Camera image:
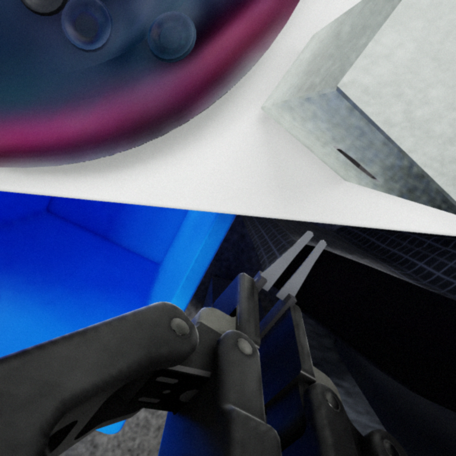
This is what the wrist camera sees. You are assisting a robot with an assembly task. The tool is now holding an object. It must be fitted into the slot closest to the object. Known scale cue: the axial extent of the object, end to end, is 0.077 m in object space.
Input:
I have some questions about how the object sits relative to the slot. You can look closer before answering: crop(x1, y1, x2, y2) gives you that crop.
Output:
crop(200, 120, 440, 360)
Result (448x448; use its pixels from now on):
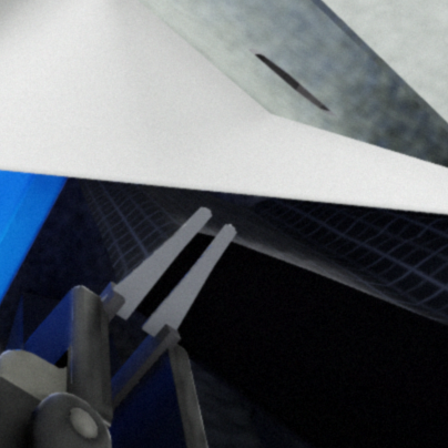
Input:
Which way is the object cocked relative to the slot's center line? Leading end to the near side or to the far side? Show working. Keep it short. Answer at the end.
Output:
If it were straight, the object would be seen about 90° from end-on
It's seen about 94° from end-on
Its tail end leans 94 - 90 = 4° to the far side, so its leading end points to the near side
Answer: near side
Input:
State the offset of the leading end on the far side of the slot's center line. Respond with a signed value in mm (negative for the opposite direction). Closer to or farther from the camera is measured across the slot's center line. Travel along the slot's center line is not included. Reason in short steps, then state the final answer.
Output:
Leading end at (220, 217), slot at (292, 82)
Gap along the axis ≈ 27.8 mm
Pushed straight in, it lands at (315, 101)
Its miss has a component of 3.1 px to the far side
Scale that way ≈ 1.3 px/mm
Offset = 3.1 / 1.3 = 2.4 mm
Answer: 2.4
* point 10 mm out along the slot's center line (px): (257, 125)
